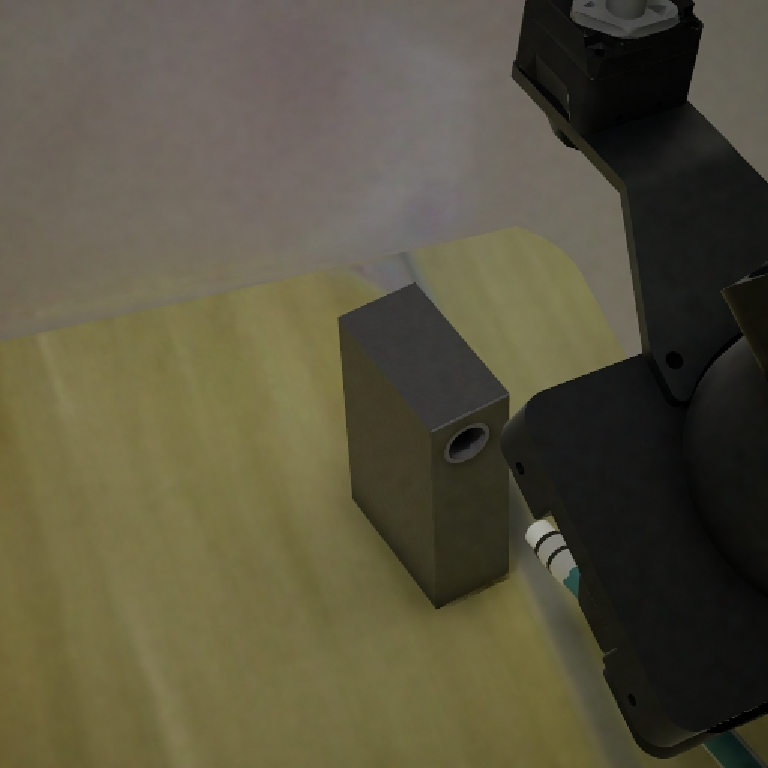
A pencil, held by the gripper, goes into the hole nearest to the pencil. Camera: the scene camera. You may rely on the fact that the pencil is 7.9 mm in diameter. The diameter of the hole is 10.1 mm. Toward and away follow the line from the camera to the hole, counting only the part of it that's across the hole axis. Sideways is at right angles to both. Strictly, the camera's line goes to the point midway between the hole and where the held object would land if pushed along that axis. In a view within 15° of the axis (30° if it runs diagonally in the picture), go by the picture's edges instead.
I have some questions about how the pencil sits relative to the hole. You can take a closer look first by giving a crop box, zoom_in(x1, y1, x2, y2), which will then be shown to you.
zoom_in(410, 360, 670, 620)
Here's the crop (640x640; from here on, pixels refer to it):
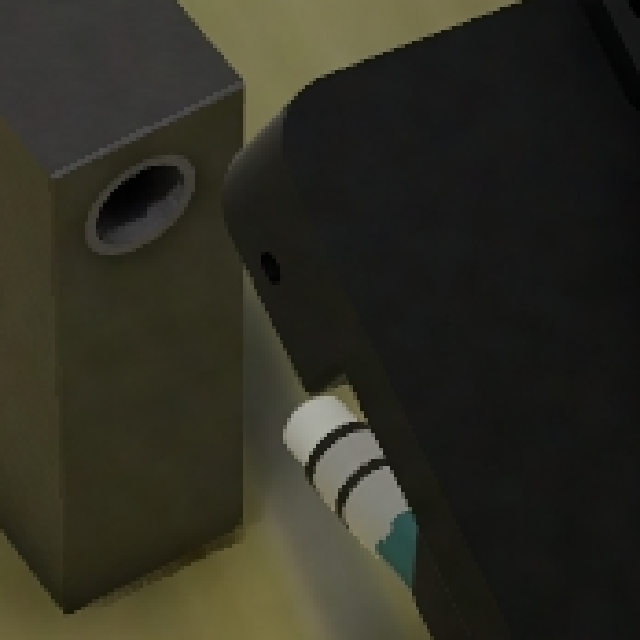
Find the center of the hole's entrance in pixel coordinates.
(140, 205)
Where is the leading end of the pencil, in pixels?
(309, 419)
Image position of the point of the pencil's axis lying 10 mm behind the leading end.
(368, 486)
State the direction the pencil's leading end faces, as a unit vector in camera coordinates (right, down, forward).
[-0.50, -0.58, 0.64]
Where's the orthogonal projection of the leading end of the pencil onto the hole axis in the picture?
(294, 395)
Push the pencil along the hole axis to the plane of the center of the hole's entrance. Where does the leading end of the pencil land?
(156, 230)
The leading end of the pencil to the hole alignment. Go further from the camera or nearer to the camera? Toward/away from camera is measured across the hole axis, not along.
nearer
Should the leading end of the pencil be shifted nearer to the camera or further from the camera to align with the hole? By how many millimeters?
5.2 mm nearer
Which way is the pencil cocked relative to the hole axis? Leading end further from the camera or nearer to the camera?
further
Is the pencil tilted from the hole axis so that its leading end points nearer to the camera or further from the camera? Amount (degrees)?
4.6° further
